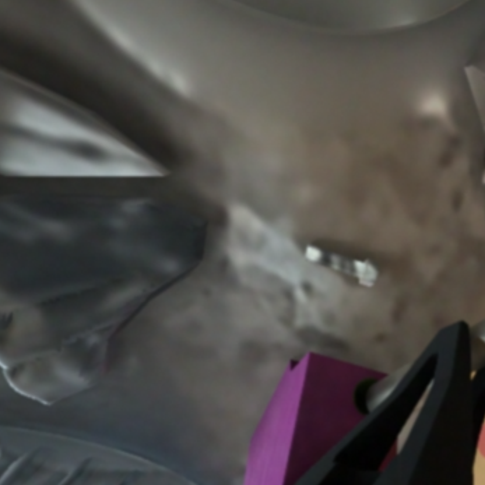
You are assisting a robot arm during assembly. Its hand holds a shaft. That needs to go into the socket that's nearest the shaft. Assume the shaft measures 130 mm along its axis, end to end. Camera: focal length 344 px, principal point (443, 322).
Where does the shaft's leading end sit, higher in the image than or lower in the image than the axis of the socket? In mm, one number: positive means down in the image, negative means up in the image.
3.8
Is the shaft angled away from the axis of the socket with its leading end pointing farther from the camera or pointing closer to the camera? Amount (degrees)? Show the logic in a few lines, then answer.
Leading end at (381, 402)
50 mm back along its center line: (448, 367)
If it were straight, that would be at (443, 364)
The difference has a component of 2.8 px farther from the camera
At about 1.62 px/mm, that's 2.8 / 1.62 = 1.7 mm
Its back end leans asin(1.7 / 50) = 2° that way, so its leading end points closer to the camera
Answer: 2° closer
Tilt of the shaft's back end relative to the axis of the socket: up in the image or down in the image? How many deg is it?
3° down
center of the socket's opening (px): (373, 398)
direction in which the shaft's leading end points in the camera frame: [-0.67, 0.43, 0.60]
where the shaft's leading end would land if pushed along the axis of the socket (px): (380, 403)
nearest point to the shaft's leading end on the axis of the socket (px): (374, 397)
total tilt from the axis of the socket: 3°
